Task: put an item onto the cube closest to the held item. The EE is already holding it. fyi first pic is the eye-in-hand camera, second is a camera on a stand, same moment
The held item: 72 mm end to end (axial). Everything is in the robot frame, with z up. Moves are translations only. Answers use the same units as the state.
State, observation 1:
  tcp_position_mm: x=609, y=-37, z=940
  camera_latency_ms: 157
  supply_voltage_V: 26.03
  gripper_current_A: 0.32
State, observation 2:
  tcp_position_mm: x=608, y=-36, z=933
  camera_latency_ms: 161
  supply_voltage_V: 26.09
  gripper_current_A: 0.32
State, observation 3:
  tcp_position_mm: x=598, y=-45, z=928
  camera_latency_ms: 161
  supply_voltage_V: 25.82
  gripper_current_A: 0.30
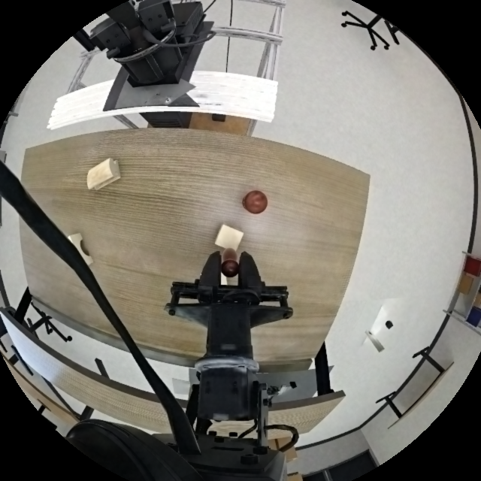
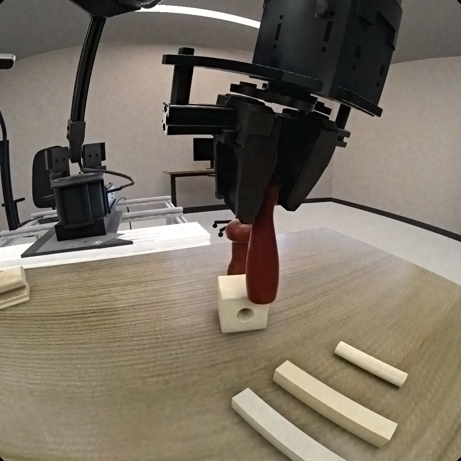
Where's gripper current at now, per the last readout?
0.30 A
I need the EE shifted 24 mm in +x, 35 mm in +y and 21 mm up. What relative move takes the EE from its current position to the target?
x=24, y=35, z=21
